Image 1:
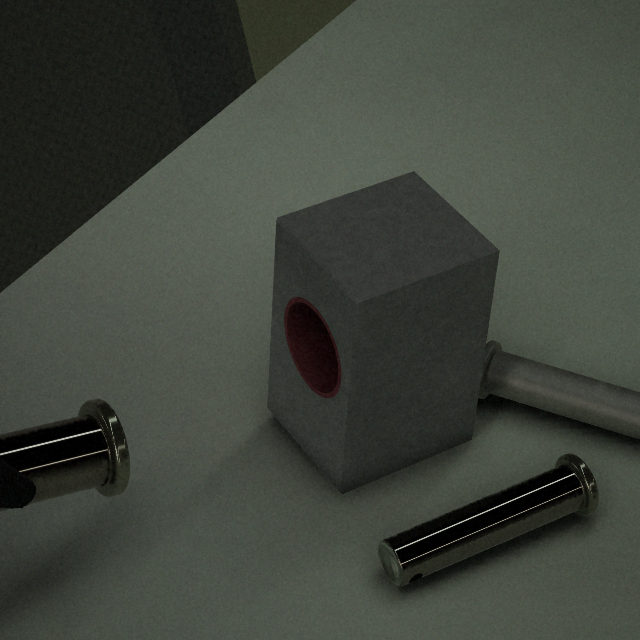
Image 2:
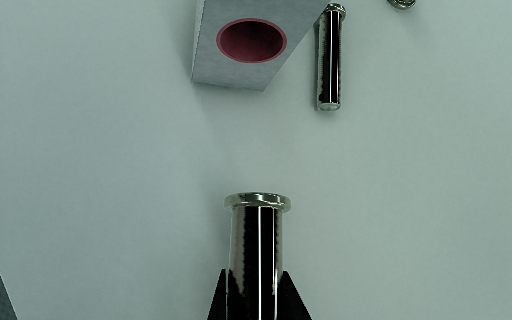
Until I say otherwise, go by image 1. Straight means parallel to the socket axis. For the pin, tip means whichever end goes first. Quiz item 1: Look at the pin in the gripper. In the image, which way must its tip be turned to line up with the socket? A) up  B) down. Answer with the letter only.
A
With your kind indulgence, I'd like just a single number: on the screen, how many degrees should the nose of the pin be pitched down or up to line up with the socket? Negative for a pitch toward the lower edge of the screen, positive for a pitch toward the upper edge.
+7°
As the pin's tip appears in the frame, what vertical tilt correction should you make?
Tip tilted up
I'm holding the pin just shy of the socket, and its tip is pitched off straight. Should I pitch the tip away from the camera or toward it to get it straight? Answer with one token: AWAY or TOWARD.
TOWARD
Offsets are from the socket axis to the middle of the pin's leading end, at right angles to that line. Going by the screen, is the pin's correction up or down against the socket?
The correction is up on the screen.
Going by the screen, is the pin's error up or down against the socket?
The error is down on the screen.
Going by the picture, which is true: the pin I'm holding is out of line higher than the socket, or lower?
lower
